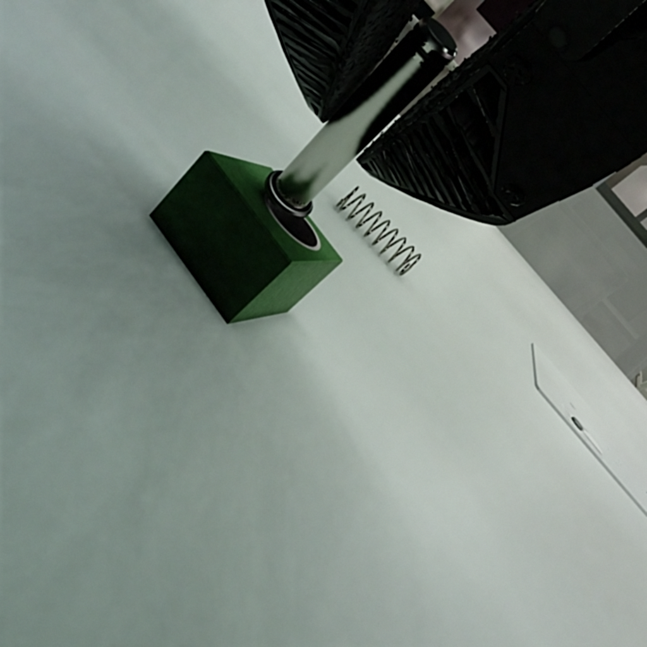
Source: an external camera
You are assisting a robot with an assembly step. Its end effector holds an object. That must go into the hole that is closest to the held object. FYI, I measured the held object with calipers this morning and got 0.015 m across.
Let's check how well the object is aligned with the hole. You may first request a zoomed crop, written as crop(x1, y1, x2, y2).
crop(160, 70, 420, 330)
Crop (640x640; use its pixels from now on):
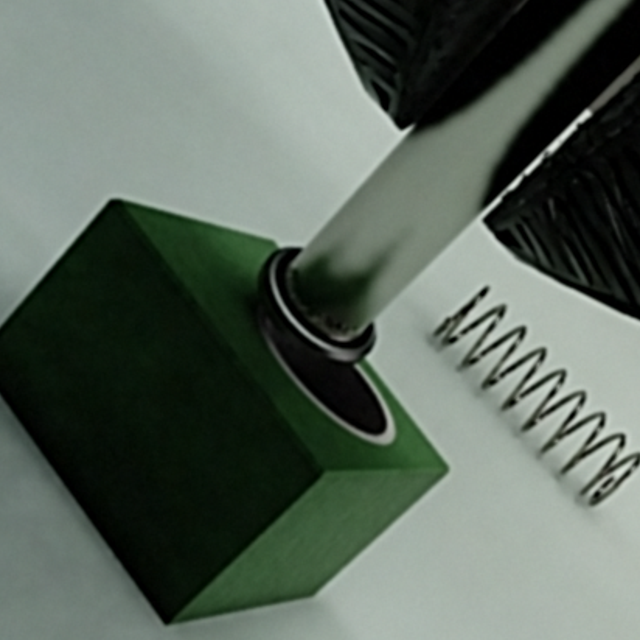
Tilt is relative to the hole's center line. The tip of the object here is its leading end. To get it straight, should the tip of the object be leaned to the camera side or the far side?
Lean it 19° to the camera side.
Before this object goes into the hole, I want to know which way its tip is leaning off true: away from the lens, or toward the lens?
Away from the lens
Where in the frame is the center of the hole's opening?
[328, 372]
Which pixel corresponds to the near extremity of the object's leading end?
[283, 340]
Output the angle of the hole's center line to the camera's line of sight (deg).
72
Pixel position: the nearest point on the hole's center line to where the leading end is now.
[349, 351]
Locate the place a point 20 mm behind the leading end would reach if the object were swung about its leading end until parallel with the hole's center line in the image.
[440, 181]
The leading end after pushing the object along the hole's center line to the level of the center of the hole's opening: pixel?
[292, 333]
